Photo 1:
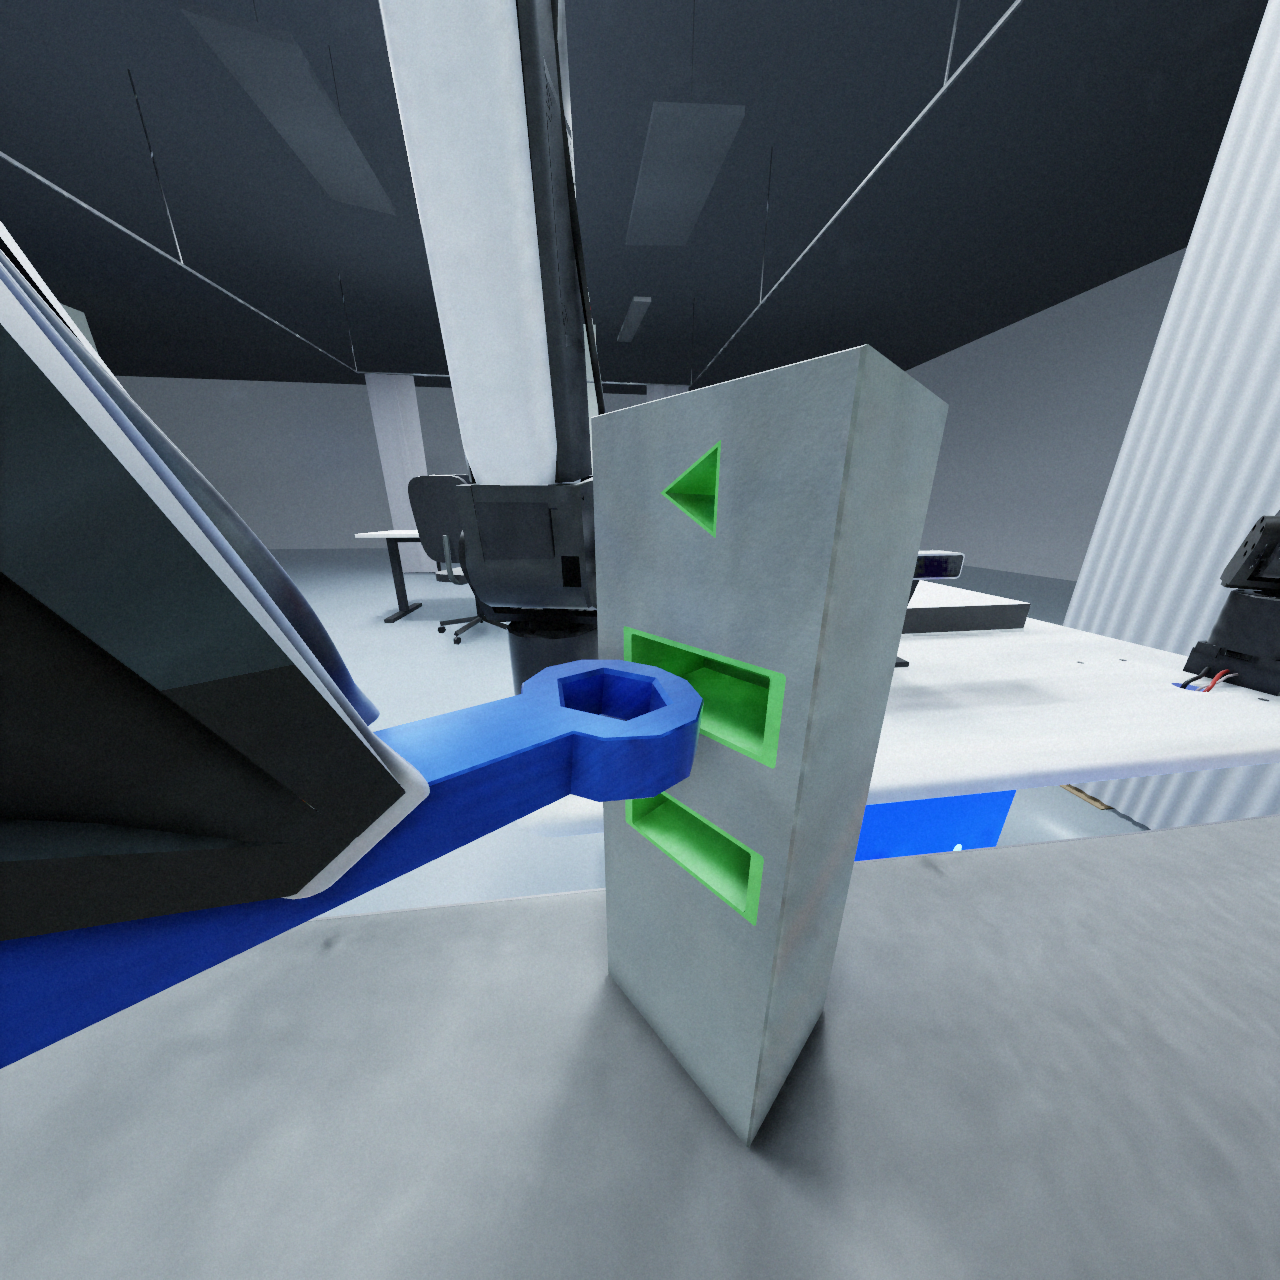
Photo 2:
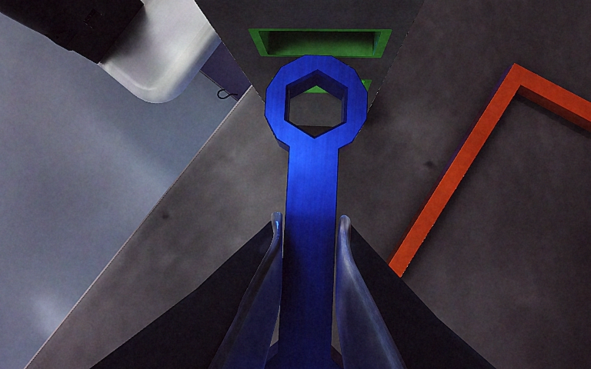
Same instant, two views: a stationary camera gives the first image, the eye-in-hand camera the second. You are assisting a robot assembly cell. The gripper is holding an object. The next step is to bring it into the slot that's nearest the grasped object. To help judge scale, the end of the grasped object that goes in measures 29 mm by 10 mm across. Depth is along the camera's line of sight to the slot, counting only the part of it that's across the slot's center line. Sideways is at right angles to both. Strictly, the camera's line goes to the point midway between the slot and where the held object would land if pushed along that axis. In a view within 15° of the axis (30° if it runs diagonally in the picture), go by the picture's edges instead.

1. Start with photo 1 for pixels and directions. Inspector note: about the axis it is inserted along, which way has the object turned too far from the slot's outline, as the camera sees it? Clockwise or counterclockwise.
clockwise
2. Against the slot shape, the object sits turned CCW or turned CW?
CW
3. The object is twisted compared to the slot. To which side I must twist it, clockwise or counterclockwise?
Counterclockwise
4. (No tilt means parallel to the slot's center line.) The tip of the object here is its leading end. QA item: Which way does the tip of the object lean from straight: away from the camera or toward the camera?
The tip leans 2.8° away from the camera.
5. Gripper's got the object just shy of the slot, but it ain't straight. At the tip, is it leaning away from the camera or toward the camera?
Away
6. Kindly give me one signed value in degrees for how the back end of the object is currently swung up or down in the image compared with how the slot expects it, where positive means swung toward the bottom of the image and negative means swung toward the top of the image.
-2.8°
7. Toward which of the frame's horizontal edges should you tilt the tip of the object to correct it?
Toward the top edge
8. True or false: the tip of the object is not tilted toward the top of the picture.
True
